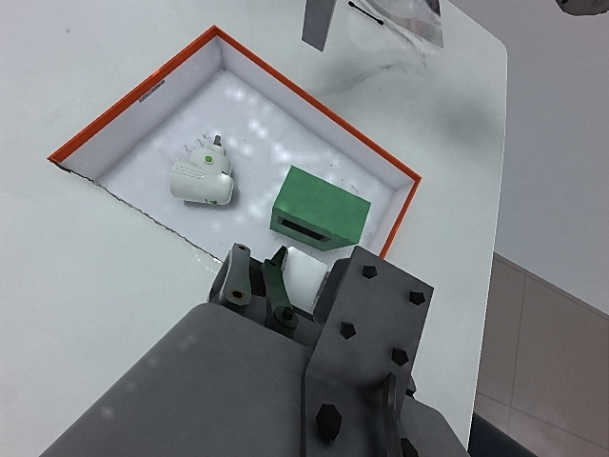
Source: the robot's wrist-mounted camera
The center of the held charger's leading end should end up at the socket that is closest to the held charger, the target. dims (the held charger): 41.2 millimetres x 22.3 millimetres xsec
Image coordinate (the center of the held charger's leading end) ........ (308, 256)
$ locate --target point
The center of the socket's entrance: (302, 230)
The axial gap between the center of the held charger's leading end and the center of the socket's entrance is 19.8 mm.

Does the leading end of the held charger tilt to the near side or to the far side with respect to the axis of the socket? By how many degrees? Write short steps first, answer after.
If it were straight, the held charger would be seen about 83° from end-on
It's seen about 81° from end-on
Its tail end leans 83 - 81 = 2° to the near side, so its leading end points to the far side
=> Far side, 2 degrees
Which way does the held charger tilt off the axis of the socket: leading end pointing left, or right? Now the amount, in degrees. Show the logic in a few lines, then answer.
Leading end at (308, 256)
30 mm back along its center line: (294, 285)
If it were straight, that would be at (296, 286)
The difference has a component of 2.9 px left
At about 1.06 px/mm, that's 2.9 / 1.06 = 2.7 mm
Its tail end leans asin(2.7 / 30) = 5° that way, so its leading end points right
=> Right, 5 degrees
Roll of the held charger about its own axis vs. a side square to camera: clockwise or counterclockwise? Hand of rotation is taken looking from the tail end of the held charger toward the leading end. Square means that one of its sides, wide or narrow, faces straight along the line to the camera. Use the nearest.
Clockwise
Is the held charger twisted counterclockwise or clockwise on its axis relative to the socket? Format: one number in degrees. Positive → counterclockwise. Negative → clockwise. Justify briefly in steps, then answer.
Across its leading end, its midline runs from (289, 246) to (325, 266)
Matched to the socket, that would run from (289, 246) to (326, 266)
So it's rolled about 1° clockwise
=> -1
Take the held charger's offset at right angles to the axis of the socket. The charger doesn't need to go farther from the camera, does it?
No, it doesn't.
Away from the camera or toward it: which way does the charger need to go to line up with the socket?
toward
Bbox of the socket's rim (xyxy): [281, 218, 326, 240]
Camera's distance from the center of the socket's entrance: 17.9 cm
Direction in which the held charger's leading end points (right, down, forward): [0.44, -0.85, 0.29]
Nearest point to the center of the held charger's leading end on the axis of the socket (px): (294, 249)
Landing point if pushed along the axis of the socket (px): (315, 238)
